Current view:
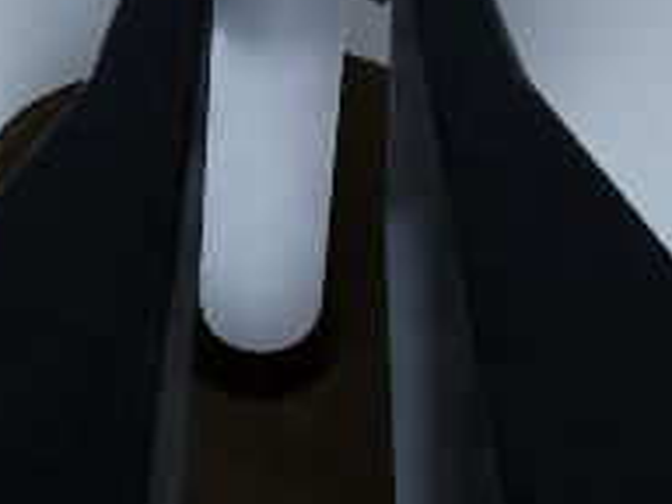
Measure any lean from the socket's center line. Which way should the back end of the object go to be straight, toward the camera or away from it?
Toward the camera, by 8°.
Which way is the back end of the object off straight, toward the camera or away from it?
Away from the camera, by 8°.
